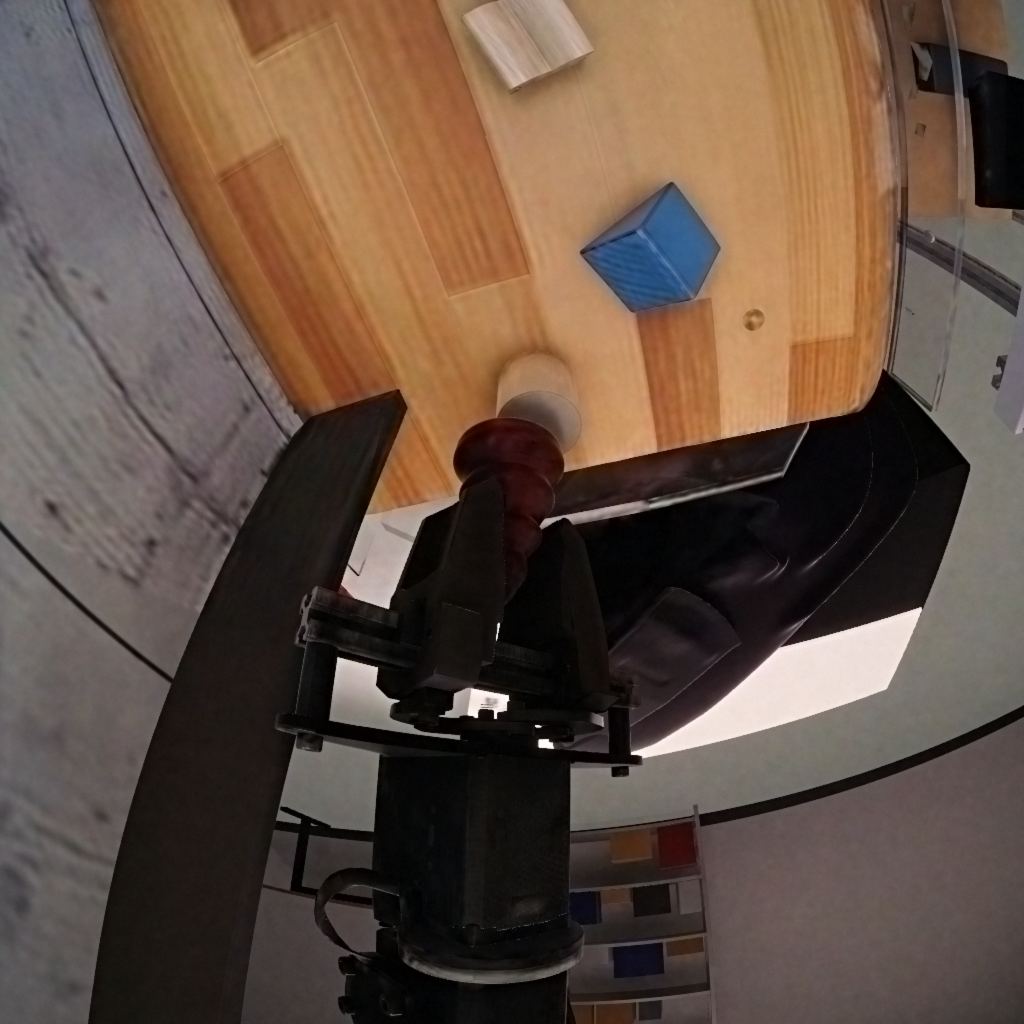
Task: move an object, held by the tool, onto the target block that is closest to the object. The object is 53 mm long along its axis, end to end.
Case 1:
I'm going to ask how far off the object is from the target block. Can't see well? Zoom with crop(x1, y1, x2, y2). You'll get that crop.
crop(350, 280, 620, 550)
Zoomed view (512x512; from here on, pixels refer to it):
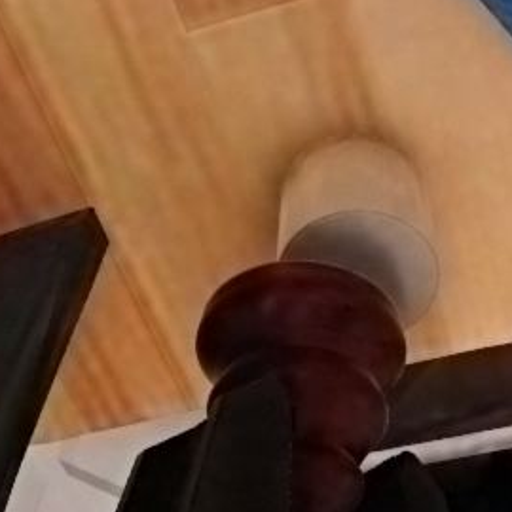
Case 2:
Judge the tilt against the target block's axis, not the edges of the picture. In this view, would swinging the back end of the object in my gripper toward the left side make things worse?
Yes
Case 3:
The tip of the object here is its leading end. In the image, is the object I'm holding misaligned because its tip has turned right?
Yes
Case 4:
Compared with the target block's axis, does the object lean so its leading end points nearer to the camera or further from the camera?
nearer
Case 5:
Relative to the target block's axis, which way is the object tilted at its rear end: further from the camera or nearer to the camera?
further
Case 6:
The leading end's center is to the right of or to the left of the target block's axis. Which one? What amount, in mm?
left, 9 mm
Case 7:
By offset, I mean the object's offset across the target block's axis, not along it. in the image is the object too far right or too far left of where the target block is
too far left
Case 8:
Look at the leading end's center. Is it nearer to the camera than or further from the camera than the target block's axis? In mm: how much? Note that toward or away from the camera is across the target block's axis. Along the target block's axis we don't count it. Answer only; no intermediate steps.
nearer, 1 mm
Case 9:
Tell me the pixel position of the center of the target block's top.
(358, 281)
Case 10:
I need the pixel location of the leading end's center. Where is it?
(303, 314)
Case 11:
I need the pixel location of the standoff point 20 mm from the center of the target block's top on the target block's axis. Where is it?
(361, 354)
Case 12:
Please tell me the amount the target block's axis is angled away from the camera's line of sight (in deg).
35°
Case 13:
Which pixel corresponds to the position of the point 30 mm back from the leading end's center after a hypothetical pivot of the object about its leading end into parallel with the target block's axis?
(299, 442)
